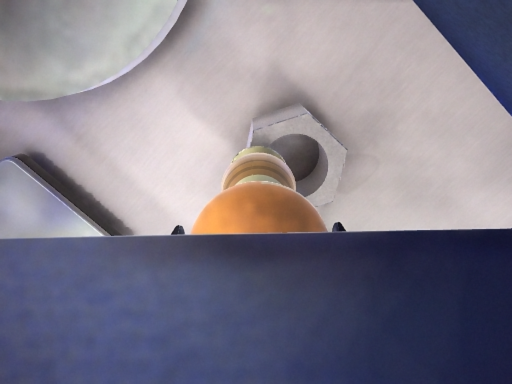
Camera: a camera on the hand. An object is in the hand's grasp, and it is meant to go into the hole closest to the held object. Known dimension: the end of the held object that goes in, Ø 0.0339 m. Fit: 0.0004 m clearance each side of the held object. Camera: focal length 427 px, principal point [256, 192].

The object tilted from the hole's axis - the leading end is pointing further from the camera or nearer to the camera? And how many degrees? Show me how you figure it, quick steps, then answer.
If it were straight, the object would be seen about 16° from end-on
It's seen about 17° from end-on
Its rear end leans 17 - 16 = 1° further from the camera, so its leading end points nearer to the camera
Final answer: Nearer, 1°
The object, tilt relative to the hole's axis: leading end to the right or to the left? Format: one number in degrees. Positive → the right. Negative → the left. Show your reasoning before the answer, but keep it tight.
Leading end at [258, 175]
50 mm back along its center line: [258, 213]
If it were straight, that would be at [261, 211]
The difference has a component of 2.7 px to the left
At about 2.57 px/mm, that's 2.7 / 2.57 = 1.1 mm
Its rear end leans asin(1.1 / 50) = 1° that way, so its leading end points to the right
Final answer: 1
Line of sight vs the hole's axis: 16°
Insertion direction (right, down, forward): [-0.02, -0.32, 0.95]
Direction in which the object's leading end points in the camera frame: [0.00, -0.33, 0.94]
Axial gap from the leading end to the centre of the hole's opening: 6.4 mm
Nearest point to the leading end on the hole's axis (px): [295, 170]
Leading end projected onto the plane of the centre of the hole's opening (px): [257, 171]
